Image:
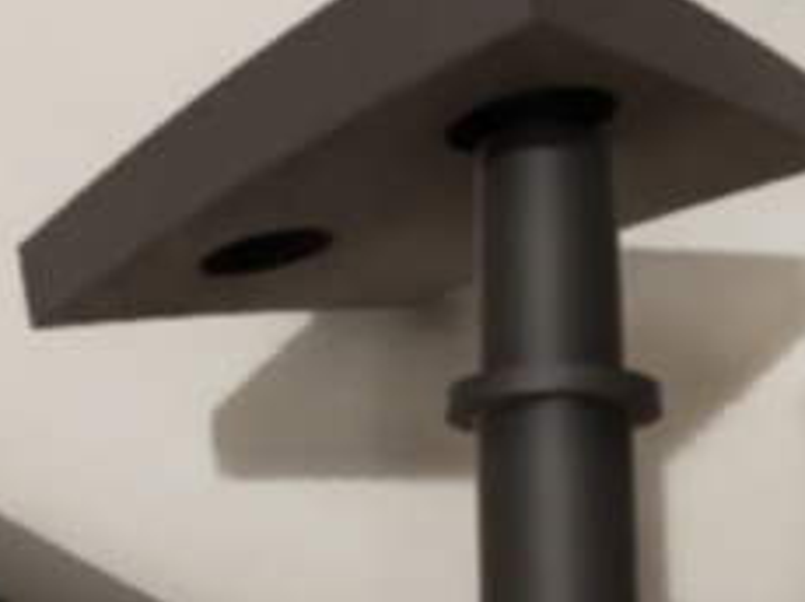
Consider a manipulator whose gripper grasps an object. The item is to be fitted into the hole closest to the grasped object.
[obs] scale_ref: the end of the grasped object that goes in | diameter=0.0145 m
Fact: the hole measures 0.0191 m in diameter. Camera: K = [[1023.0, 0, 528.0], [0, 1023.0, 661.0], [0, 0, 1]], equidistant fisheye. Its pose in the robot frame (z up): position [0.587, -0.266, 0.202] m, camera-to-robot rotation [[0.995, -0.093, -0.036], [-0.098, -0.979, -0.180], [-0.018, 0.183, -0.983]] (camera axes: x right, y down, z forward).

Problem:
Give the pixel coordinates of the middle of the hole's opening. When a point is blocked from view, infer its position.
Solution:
(532, 121)

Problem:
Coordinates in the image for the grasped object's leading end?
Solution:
(545, 153)

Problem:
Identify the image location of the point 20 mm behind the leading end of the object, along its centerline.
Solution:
(551, 326)

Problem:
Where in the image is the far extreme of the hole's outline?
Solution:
(538, 147)

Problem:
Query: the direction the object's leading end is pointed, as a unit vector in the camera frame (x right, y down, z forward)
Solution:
[-0.03, -1.00, -0.01]

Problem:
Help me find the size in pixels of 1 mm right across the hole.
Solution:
9.3

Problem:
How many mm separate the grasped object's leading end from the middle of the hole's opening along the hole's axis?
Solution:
4 mm

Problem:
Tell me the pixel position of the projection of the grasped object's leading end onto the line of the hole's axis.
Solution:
(540, 156)

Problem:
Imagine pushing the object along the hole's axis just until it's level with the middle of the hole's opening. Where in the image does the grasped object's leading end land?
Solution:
(536, 118)

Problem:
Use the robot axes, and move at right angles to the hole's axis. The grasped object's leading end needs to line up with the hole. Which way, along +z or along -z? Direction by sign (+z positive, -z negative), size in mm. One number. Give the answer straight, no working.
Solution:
-1

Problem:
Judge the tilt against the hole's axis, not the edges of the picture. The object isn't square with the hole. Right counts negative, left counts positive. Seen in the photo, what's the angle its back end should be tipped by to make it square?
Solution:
-9.9°

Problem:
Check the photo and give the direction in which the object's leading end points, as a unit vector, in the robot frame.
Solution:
[0.07, 0.98, -0.17]

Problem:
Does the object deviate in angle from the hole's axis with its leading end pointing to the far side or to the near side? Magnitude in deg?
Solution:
far side, 10.8°

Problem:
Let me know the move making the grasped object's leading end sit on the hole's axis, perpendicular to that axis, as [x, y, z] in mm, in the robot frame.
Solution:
[-0.5, -0.1, -0.8]

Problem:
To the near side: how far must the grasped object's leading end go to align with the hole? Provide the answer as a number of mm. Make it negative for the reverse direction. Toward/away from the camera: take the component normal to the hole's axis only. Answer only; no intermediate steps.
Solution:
-1
